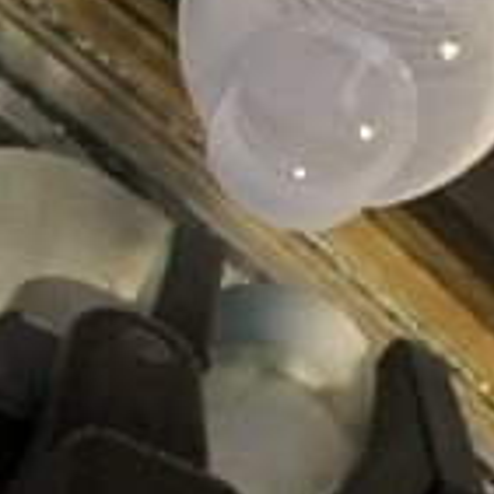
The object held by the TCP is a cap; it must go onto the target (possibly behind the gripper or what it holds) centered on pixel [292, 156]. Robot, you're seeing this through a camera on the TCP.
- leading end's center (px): [269, 371]
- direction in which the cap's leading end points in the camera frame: [0.15, -0.66, 0.74]
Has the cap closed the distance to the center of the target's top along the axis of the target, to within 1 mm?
no
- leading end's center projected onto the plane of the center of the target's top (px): [310, 265]
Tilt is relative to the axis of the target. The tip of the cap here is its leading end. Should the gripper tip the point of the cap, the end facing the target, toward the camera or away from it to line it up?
Toward the camera
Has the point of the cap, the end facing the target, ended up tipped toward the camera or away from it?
Away from it
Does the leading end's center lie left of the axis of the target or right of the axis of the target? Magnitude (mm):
right, 8.3 mm
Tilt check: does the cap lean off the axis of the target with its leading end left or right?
left
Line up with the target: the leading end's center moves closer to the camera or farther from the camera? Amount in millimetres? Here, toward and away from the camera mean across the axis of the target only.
closer, 15.7 mm
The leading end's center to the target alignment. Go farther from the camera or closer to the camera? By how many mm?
closer, 15.7 mm
